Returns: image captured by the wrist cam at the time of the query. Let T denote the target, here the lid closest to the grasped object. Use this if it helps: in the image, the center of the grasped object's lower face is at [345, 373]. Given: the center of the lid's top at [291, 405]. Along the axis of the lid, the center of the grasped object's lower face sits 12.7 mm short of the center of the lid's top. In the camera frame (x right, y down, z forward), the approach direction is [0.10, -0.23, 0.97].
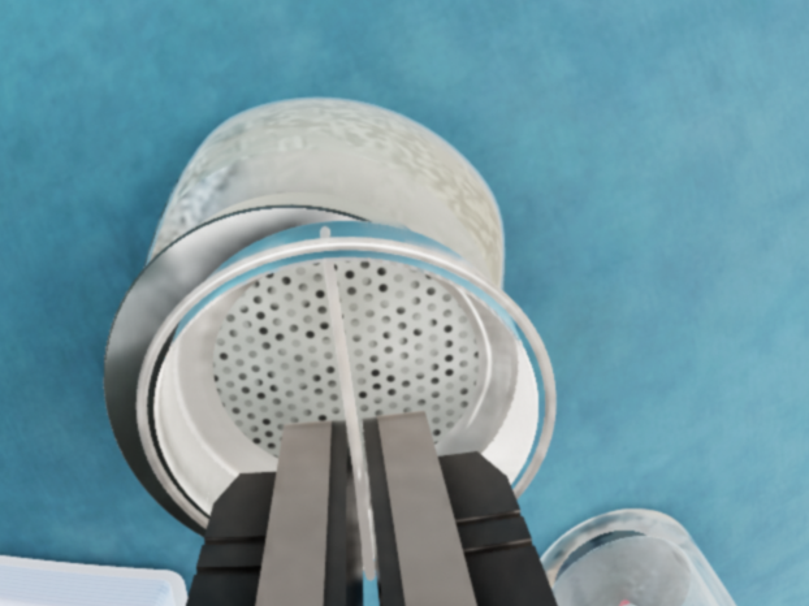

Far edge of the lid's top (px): [262, 561]
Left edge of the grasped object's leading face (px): [185, 349]
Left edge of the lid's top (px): [101, 364]
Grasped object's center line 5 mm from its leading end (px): [346, 395]
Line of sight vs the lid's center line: 25 deg
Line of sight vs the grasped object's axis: 34 deg
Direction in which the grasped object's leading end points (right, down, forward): [0.05, -0.44, 0.90]
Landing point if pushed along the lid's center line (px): [348, 343]
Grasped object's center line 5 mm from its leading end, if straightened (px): [344, 388]
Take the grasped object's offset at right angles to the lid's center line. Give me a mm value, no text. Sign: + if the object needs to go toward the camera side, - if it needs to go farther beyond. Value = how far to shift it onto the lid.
-12.0
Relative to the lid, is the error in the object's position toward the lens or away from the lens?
Toward the lens
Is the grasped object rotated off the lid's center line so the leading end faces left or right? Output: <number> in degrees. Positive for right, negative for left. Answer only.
-5
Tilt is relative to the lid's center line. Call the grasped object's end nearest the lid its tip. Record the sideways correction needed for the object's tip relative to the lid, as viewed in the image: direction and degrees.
Right, 5°
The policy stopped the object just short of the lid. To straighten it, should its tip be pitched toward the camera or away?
Its tip should be pitched away from the camera.
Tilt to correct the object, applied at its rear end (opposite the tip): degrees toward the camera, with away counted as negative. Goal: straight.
12°
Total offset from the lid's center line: 13.8 mm
